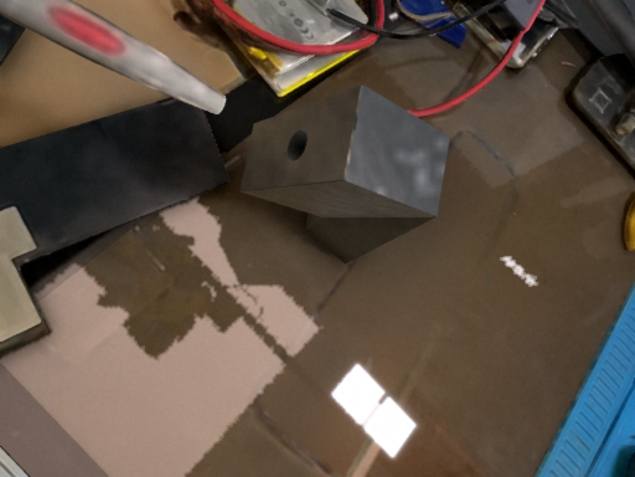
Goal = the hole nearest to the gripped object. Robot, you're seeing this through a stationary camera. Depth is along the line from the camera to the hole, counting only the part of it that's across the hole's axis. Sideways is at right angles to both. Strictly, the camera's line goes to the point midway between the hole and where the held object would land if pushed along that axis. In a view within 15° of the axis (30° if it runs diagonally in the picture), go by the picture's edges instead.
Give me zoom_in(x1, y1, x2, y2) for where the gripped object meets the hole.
zoom_in(60, 0, 310, 250)
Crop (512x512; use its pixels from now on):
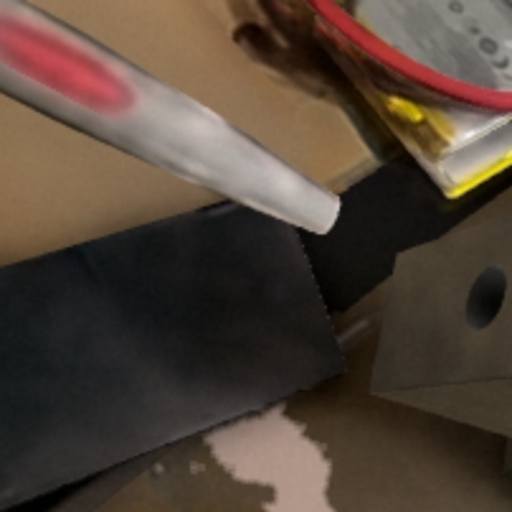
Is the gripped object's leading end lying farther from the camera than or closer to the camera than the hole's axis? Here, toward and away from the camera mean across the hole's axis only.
farther
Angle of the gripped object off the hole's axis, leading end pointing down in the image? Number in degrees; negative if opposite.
4
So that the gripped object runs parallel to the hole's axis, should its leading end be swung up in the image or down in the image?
up
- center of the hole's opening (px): (485, 297)
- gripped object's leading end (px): (329, 215)
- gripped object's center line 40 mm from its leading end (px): (35, 59)
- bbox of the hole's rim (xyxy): [465, 265, 506, 330]
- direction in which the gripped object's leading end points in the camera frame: [0.74, 0.28, 0.61]
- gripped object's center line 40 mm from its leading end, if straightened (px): (27, 84)
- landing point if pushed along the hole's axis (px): (479, 281)
